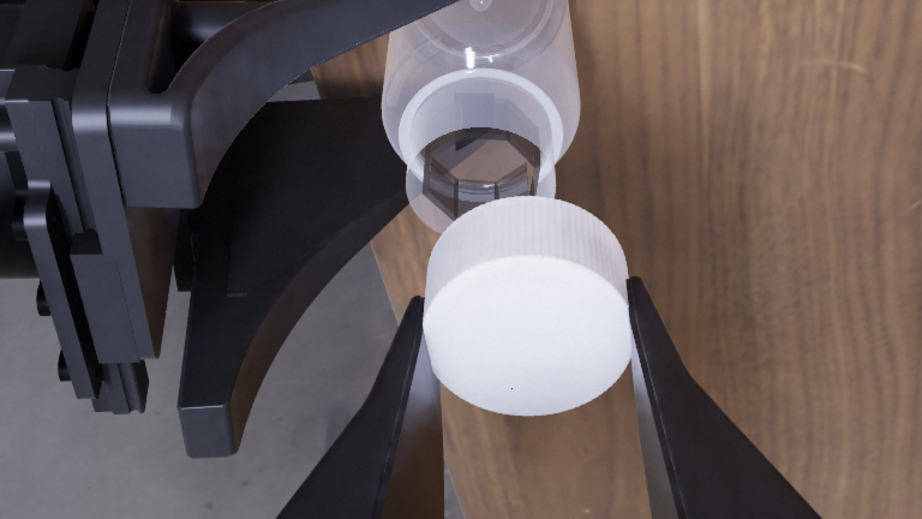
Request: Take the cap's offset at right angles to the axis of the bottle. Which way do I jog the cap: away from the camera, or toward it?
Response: away
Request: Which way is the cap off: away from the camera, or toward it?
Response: toward
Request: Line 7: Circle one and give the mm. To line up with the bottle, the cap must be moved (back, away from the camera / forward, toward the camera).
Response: Back, away from the camera, 5.2 mm
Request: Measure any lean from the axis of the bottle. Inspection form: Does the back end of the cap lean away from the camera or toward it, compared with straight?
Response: The back end leans 7° toward the camera.
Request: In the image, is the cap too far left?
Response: No
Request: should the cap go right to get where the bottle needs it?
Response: no
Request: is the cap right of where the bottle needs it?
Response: yes
